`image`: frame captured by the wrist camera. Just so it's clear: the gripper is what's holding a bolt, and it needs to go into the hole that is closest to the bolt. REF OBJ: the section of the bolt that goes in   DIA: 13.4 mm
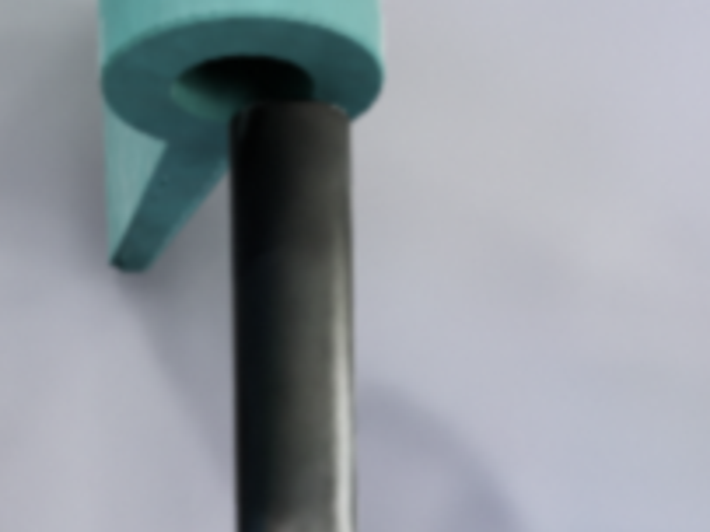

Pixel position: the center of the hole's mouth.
(243, 90)
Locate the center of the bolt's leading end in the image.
(289, 119)
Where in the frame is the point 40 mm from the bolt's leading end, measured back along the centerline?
(296, 492)
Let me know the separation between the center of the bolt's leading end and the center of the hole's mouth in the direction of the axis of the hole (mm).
1.6 mm
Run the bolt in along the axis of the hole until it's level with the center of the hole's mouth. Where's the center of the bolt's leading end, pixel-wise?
(289, 105)
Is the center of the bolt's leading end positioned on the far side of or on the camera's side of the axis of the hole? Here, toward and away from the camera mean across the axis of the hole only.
Far side
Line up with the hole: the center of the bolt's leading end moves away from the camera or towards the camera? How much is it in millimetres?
Towards, 3.9 mm
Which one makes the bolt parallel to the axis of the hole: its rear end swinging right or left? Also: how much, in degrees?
Right, 1°
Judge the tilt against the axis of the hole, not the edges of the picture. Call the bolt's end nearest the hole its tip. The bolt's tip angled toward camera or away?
toward
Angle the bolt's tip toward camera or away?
away
